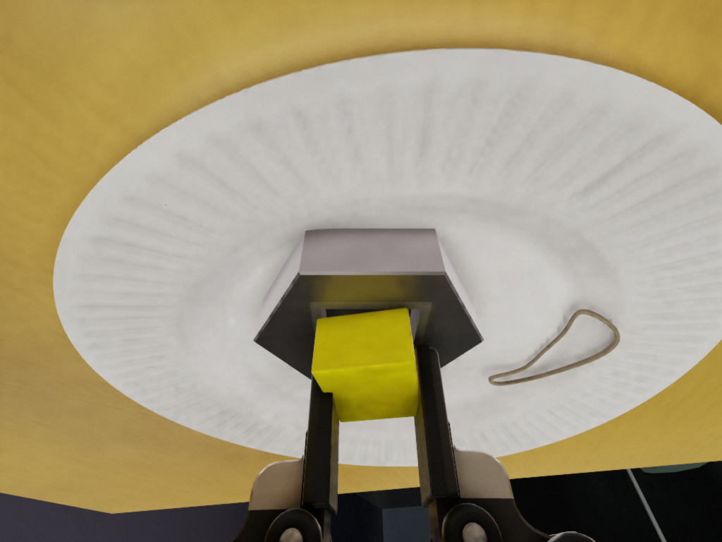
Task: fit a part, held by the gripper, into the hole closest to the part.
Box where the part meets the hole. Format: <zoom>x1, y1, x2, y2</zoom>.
<zoom>280, 260, 490, 470</zoom>
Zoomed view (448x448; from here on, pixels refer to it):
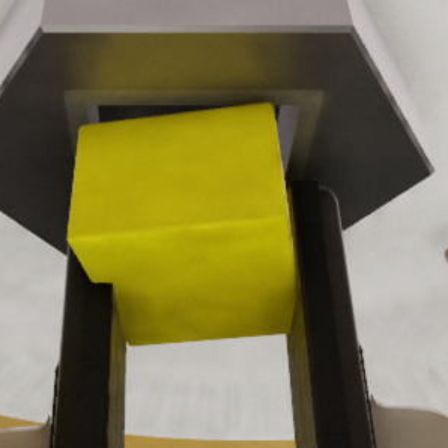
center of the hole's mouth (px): x=190, y=175
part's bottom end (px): x=194, y=178
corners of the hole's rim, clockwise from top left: x=85, y=105, x=301, y=105, x=272, y=230, x=102, y=231
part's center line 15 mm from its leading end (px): x=196, y=275
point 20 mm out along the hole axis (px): x=193, y=306
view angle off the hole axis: 58.3°
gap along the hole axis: 1.9 mm
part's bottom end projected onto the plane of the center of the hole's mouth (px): x=193, y=167
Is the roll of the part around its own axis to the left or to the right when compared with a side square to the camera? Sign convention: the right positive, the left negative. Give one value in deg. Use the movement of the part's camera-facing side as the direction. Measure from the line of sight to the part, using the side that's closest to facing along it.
-8.8
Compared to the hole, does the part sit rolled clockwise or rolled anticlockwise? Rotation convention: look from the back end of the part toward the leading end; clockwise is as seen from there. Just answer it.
anticlockwise
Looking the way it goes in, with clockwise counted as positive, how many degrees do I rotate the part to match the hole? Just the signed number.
+11.4
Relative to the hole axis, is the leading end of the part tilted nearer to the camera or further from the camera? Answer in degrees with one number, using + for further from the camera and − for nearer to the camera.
+2.0
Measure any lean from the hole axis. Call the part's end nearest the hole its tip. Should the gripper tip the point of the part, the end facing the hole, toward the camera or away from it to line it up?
Toward the camera
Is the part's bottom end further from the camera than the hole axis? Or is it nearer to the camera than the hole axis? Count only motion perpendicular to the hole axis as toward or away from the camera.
nearer
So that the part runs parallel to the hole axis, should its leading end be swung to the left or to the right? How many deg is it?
left, 0.2°
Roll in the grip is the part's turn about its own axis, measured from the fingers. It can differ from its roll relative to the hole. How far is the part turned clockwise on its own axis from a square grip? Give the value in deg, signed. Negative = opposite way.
-9.0
